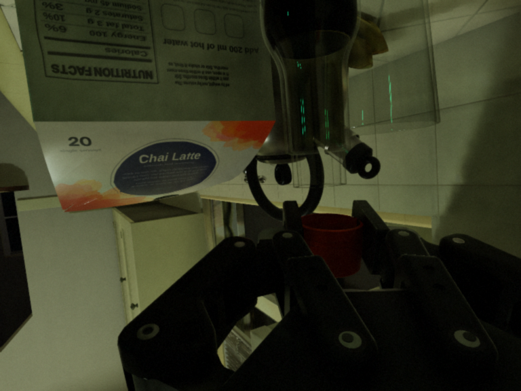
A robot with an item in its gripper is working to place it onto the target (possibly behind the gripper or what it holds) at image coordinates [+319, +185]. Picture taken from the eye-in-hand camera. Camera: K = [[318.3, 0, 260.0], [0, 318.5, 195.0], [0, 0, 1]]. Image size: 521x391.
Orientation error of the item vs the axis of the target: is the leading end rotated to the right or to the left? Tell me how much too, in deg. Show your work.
Leading end at (329, 221)
20 mm back along its center line: (328, 259)
If it were straight, that would be at (331, 261)
The difference has a component of 3.2 px to the left
At about 2.07 px/mm, that's 3.2 / 2.07 = 1.5 mm
Its back end leans asin(1.5 / 20) = 4° that way, so its leading end points to the right
Final answer: 4° right
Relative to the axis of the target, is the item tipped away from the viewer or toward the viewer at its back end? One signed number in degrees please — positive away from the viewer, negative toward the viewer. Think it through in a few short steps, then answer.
Leading end at (329, 221)
20 mm back along its center line: (328, 259)
If it were straight, that would be at (331, 261)
The difference has a component of 1.2 px away from the viewer
At about 0.61 px/mm, that's 1.2 / 0.61 = 2.0 mm
Its back end leans asin(2.0 / 20) = 6° that way, so its leading end points toward the viewer
Final answer: +6
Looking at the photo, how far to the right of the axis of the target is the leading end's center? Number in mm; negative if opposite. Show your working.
Leading end at (329, 221), target at (319, 185)
Gap along the axis ≈ 17.3 mm
Pushed straight on, it lands at (327, 185)
Its miss has a component of 7.5 px to the right
Scale that way ≈ 2.08 px/mm
Offset = 7.5 / 2.08 = 3.6 mm
Final answer: +3.6
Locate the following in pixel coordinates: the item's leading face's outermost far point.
(328, 213)
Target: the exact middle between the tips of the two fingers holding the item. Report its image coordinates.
(323, 217)
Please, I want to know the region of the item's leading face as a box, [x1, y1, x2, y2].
[296, 213, 363, 230]
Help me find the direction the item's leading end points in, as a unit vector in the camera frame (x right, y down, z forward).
[-0.02, -0.98, -0.19]
